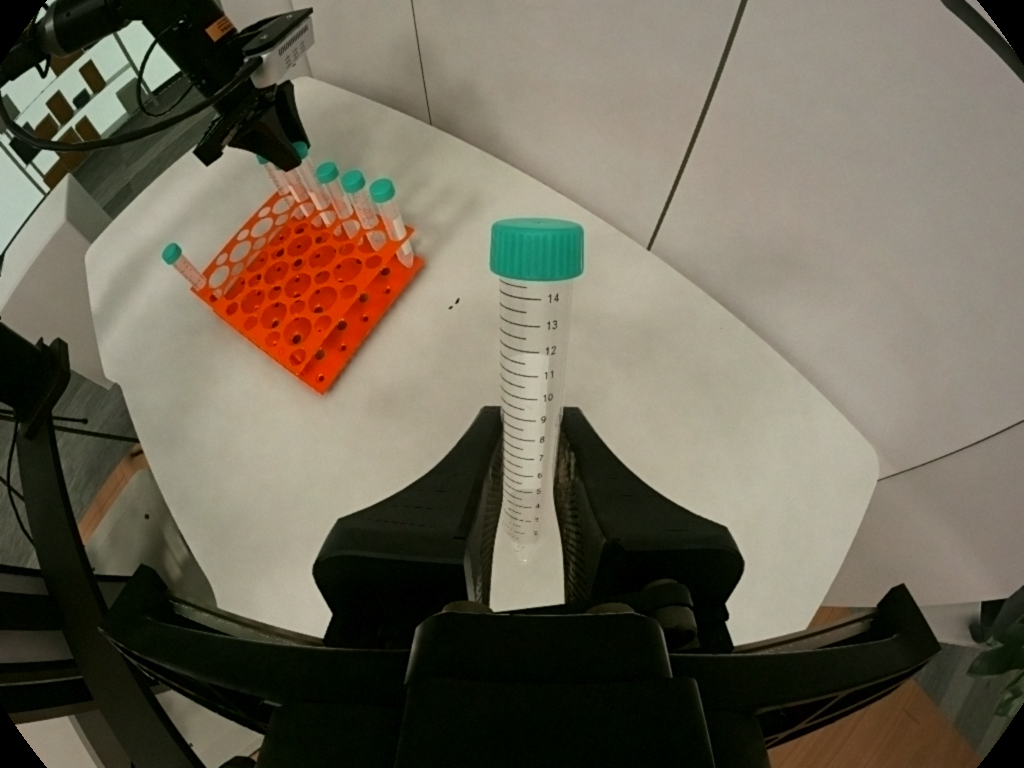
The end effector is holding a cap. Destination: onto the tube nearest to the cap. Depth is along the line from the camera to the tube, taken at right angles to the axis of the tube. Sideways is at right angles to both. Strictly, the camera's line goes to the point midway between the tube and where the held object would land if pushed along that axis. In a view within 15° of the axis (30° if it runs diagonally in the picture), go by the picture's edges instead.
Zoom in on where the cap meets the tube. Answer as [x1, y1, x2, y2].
[250, 110, 350, 210]
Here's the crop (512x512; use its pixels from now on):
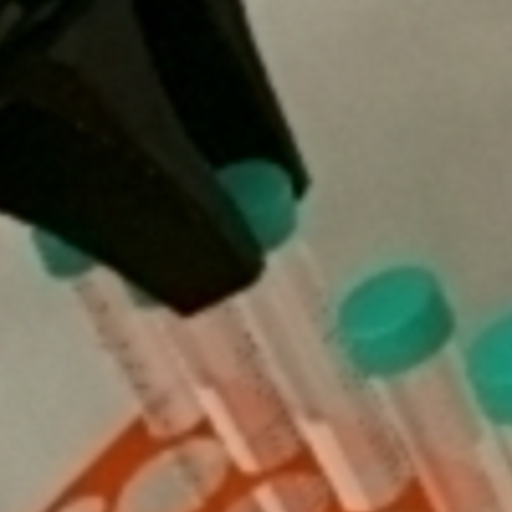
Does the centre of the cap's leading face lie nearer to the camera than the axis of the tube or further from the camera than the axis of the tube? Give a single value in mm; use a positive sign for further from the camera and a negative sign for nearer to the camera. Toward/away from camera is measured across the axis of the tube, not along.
+4.2
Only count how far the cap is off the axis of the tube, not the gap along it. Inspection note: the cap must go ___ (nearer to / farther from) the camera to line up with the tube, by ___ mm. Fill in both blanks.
Nearer to, 4.2 mm
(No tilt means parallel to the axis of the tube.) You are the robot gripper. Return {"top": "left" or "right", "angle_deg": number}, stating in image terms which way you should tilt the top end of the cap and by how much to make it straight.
{"top": "left", "angle_deg": 9}
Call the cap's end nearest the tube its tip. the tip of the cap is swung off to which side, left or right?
left
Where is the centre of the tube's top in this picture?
(269, 267)
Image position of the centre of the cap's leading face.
(246, 232)
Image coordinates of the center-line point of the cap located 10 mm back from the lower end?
(236, 191)
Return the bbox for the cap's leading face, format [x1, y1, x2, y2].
[193, 199, 299, 265]
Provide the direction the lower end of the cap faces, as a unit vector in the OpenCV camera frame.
[-0.16, 0.38, 0.91]
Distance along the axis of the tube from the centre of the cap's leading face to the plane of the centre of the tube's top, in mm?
7.6 mm
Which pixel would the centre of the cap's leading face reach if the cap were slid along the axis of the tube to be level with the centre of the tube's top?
(260, 260)
